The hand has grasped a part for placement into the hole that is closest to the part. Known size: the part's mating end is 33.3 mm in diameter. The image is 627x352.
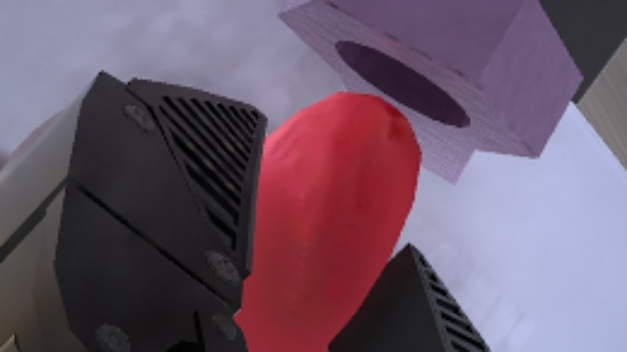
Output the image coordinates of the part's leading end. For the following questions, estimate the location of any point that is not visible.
(391, 108)

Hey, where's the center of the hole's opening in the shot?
(401, 85)

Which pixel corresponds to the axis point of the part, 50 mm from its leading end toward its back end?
(249, 296)

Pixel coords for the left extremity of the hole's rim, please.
(334, 44)

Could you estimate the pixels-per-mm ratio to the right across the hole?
4.5

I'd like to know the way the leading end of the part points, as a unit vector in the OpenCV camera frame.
[0.59, -0.78, 0.22]

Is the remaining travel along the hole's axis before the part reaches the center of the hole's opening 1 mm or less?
No

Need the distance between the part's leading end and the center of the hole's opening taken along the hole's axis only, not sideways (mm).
5.8 mm

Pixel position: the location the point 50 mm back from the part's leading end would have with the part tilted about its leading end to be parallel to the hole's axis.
(269, 309)

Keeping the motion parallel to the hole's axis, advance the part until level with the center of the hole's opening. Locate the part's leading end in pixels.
(404, 87)

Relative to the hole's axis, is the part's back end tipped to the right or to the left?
Left

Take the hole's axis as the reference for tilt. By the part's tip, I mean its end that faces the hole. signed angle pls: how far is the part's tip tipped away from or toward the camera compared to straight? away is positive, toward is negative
+3.2°

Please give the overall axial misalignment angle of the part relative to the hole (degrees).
6.4°
